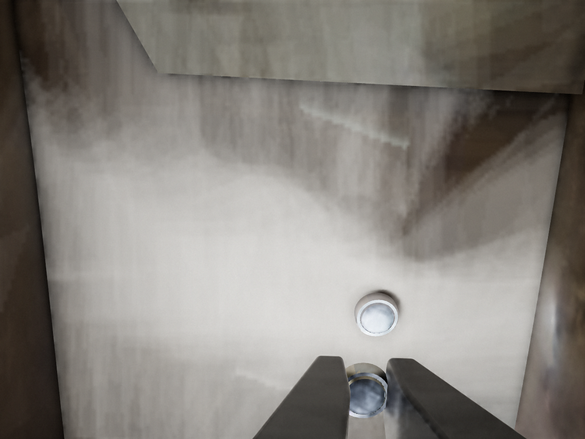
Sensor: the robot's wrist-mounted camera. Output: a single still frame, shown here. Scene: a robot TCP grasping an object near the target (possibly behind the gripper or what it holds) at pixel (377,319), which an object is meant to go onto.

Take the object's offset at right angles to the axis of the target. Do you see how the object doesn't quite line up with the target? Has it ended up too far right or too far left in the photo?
It's ended up too far left.
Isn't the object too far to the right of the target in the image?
No
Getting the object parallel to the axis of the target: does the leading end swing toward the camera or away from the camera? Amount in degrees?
4.0° toward
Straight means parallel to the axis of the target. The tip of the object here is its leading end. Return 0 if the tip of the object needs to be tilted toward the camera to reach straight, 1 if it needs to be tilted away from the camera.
0
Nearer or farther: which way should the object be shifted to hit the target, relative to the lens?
Farther
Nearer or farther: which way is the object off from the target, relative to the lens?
Nearer
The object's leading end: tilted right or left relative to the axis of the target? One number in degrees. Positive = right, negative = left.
0.2
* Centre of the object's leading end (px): x=362, y=385
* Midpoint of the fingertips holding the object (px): x=355, y=387
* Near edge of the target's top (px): x=373, y=301
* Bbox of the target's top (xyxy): [356, 300, 399, 338]
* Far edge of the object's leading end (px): x=368, y=408
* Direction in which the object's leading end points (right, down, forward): [0.00, -0.28, 0.96]
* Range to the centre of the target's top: 13.4 cm
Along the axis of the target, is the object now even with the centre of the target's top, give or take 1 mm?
No
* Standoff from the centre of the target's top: 24.5 mm
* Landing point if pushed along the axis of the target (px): x=347, y=313
